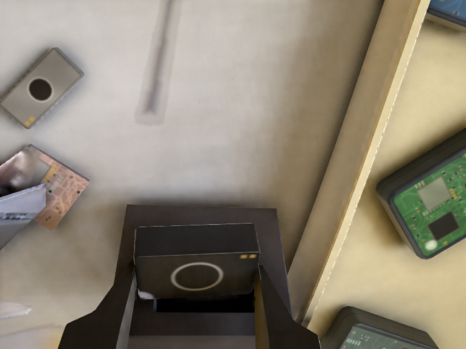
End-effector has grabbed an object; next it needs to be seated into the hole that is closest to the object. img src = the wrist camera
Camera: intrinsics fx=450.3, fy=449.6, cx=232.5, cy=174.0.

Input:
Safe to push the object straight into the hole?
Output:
Not yet. Roll the object 4° clockwise, as seen from its rear end. Shift the object 4.9 mm right. Then push it straight in.

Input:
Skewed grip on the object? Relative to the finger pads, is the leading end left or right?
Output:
Right

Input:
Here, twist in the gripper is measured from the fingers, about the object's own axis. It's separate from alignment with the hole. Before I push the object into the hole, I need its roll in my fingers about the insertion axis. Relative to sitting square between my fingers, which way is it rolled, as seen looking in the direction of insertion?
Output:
Counterclockwise

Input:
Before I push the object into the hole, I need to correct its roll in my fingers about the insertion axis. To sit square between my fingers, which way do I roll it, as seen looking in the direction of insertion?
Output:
Clockwise

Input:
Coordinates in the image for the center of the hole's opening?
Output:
[209, 296]

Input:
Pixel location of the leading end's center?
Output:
[195, 282]

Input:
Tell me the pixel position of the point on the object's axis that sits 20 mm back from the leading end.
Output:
[197, 246]

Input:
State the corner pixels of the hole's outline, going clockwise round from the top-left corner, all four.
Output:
[155, 281], [261, 282], [264, 312], [152, 312]

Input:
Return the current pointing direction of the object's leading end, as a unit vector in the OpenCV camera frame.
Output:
[-0.08, 0.70, 0.71]

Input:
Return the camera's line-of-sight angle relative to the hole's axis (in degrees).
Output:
31°

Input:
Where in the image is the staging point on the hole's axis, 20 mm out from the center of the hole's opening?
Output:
[212, 262]

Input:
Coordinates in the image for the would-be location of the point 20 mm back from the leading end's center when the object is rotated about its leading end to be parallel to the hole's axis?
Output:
[197, 245]

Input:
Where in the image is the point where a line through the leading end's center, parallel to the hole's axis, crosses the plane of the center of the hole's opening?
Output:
[194, 294]

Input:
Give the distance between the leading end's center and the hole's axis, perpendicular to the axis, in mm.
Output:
4.9 mm
